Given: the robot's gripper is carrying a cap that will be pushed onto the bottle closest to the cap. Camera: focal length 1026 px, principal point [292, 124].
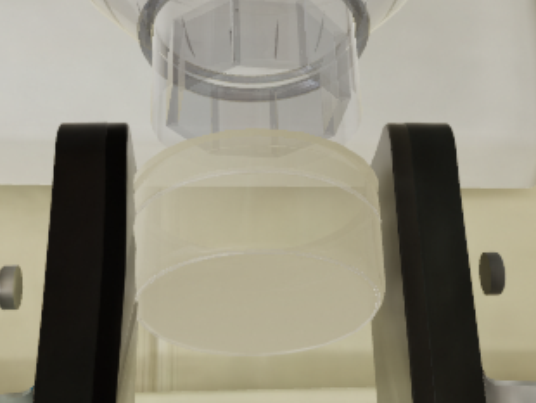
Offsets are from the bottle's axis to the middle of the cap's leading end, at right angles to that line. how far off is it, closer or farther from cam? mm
closer, 0.7 mm

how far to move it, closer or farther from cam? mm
farther, 0.7 mm

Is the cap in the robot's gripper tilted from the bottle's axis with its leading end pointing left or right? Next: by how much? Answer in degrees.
0°

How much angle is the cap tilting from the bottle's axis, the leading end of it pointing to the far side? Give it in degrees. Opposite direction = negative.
3

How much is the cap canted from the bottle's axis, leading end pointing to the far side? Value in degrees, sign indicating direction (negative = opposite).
3

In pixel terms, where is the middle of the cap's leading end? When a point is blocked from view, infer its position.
[254, 198]

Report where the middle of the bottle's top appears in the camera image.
[256, 112]

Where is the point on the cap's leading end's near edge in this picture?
[252, 127]

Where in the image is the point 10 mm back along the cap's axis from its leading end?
[256, 280]

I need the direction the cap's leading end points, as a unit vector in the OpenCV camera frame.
[-0.04, -0.82, 0.57]

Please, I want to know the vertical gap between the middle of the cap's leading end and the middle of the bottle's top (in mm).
11.8

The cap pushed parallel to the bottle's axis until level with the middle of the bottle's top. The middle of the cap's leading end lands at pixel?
[252, 109]
